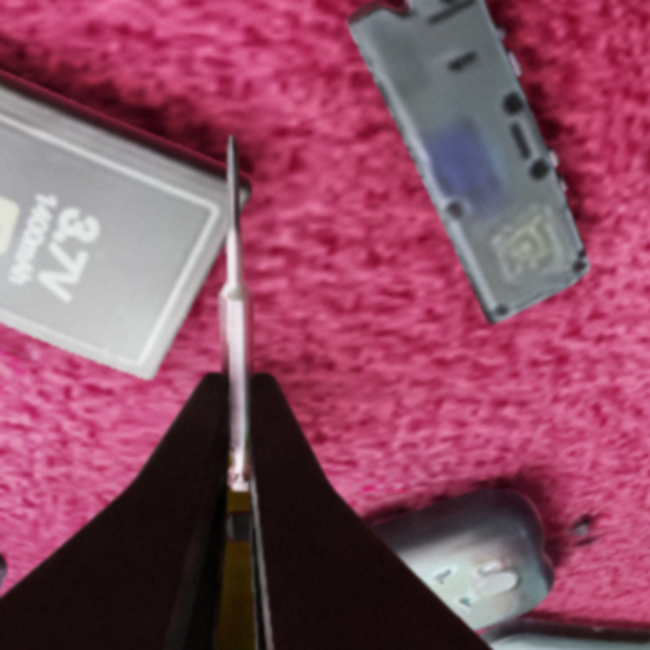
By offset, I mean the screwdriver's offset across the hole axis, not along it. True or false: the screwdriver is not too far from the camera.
False
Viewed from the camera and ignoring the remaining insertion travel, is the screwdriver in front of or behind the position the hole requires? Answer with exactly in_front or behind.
behind
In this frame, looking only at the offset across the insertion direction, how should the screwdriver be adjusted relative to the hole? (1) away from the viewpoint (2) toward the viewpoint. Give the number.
2
